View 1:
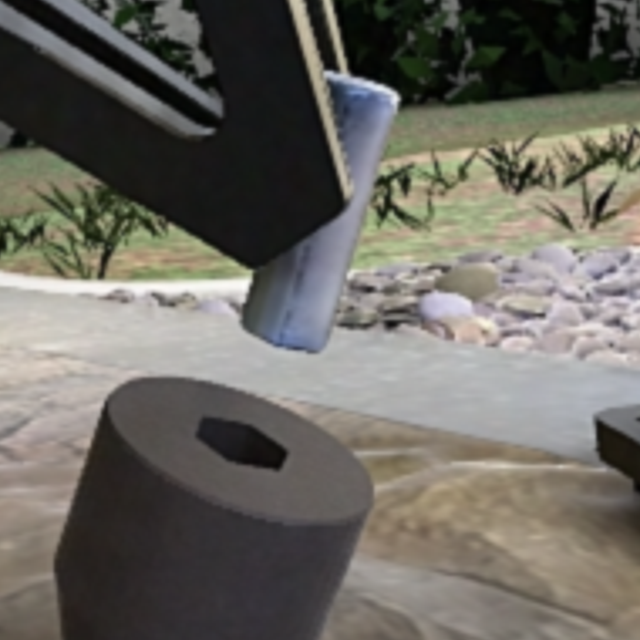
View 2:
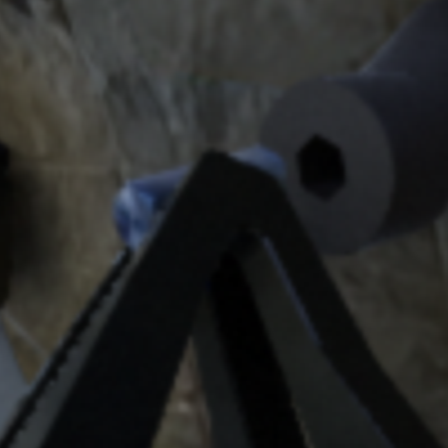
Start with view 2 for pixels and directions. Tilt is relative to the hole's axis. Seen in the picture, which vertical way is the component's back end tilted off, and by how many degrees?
Down, 4°

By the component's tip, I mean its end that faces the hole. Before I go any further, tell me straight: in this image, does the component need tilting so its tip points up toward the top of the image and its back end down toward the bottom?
No
